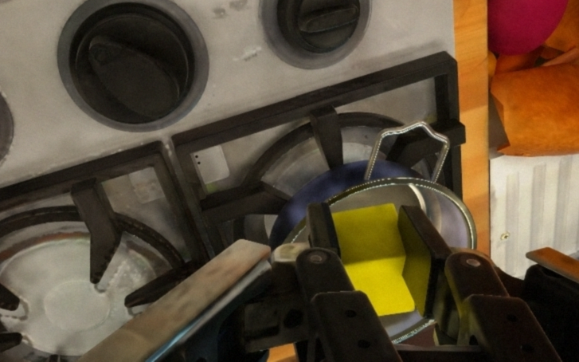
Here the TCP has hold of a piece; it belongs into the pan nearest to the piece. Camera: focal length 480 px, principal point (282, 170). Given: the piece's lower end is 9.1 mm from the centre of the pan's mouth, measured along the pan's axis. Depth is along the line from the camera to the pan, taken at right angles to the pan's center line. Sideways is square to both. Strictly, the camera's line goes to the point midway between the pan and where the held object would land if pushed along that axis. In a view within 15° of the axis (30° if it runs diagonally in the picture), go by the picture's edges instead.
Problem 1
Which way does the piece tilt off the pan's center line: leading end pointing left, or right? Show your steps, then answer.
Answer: Leading end at (359, 236)
20 mm back along its center line: (367, 273)
If it were straight, that would be at (379, 268)
The difference has a component of 13.2 px left
At about 2.75 px/mm, that's 13.2 / 2.75 = 4.8 mm
Its back end leans asin(4.8 / 20) = 14° that way, so its leading end points right
=> right
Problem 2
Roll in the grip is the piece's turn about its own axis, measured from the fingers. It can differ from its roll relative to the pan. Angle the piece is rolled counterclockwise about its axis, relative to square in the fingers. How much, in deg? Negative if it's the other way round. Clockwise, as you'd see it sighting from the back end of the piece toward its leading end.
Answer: 14
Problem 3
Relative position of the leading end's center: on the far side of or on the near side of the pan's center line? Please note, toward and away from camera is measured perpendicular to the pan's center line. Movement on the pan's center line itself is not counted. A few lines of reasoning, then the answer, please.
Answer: Leading end at (359, 236), pan at (376, 275)
Gap along the axis ≈ 9.1 mm
Pushed straight in, it lands at (351, 223)
Its miss has a component of 57.0 px to the near side
Scale that way ≈ 1.71 px/mm
Offset = 57.0 / 1.71 = 33.3 mm
=> near side
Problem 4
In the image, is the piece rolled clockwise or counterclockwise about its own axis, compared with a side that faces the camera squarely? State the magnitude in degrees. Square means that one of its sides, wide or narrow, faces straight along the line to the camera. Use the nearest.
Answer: 2° clockwise
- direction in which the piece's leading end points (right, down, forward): [-0.01, -0.57, 0.82]
